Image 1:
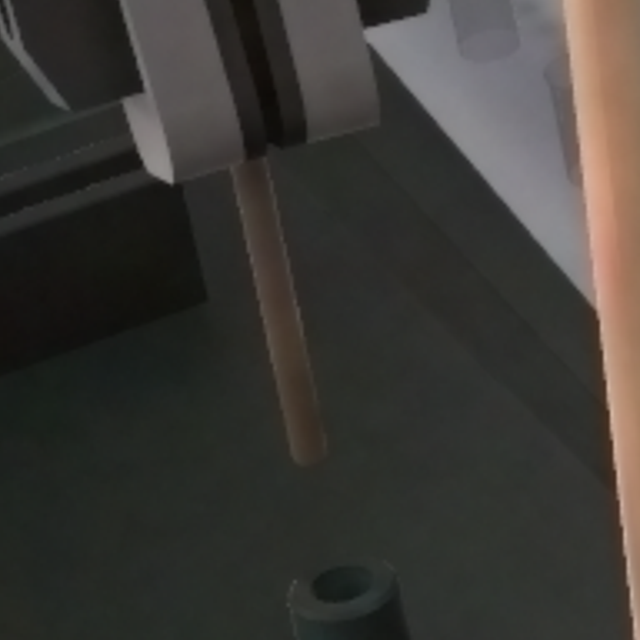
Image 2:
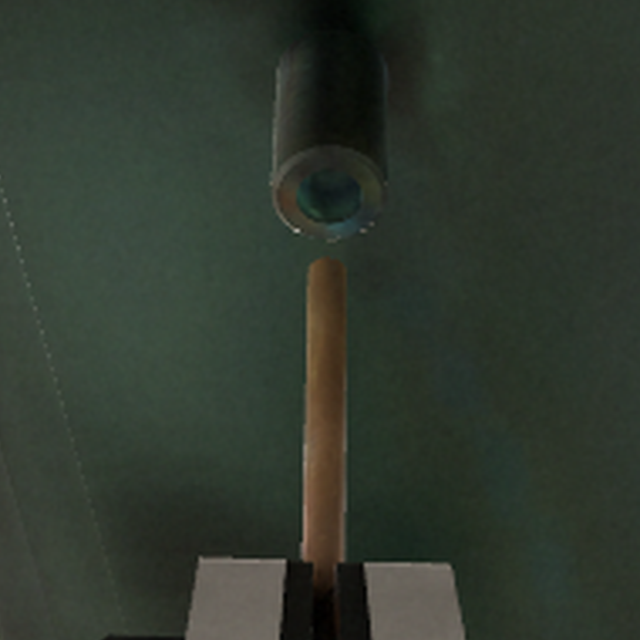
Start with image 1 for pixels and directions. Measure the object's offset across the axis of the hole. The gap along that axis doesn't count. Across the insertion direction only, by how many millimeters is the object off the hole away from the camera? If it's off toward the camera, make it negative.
+1.6 mm

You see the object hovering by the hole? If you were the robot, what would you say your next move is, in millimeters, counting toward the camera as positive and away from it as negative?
+1.6 mm
